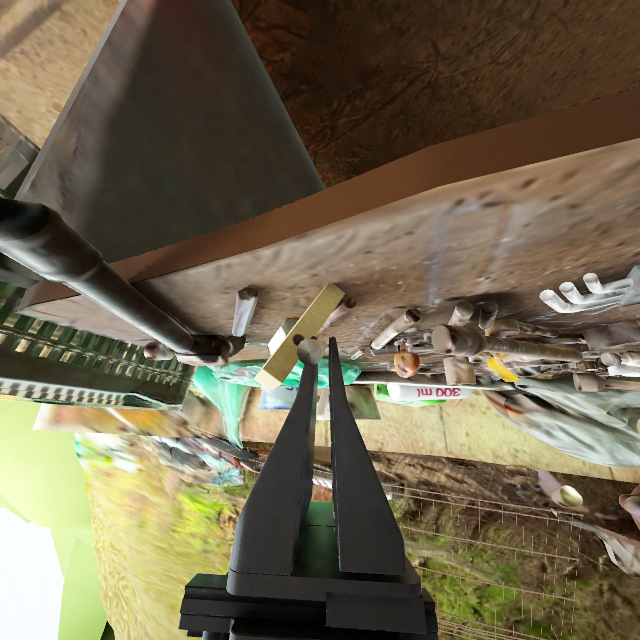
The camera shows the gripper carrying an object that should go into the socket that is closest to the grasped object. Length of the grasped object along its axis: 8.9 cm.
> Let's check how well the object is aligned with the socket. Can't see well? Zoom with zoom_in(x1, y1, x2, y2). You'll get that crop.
zoom_in(270, 290, 370, 390)
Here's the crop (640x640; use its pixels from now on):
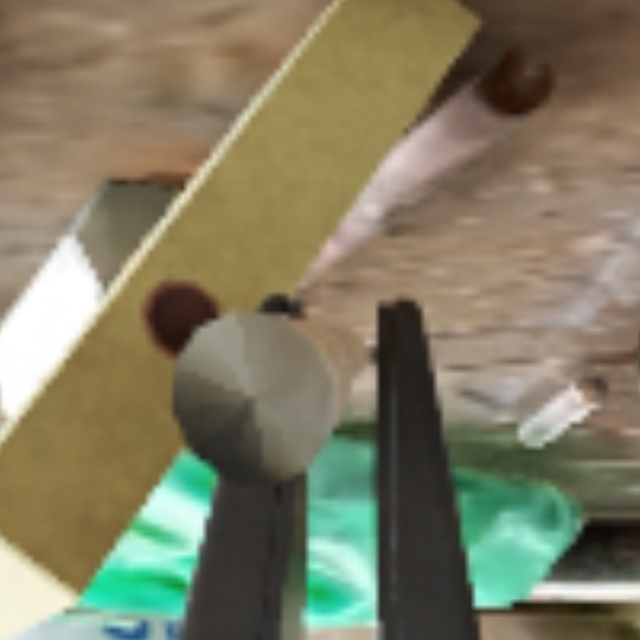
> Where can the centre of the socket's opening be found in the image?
(184, 319)
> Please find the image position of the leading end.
(336, 354)
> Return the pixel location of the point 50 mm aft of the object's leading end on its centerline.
(309, 368)
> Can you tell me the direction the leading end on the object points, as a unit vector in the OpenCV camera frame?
[0.04, 0.09, 1.00]
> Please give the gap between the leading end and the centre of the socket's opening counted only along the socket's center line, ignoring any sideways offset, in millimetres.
4.2 mm
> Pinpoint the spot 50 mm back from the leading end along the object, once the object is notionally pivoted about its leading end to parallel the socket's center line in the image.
(628, 155)
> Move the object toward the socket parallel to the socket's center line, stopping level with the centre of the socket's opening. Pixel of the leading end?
(320, 366)
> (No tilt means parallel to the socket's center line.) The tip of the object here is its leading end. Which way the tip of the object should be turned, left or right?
It should be turned to the left.
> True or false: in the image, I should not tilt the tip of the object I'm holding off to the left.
False
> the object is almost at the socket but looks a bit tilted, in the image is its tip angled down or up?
its tip is angled up.
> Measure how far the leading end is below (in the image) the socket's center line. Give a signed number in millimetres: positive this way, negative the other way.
3.1
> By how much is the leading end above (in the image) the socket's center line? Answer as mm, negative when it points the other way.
-3.1
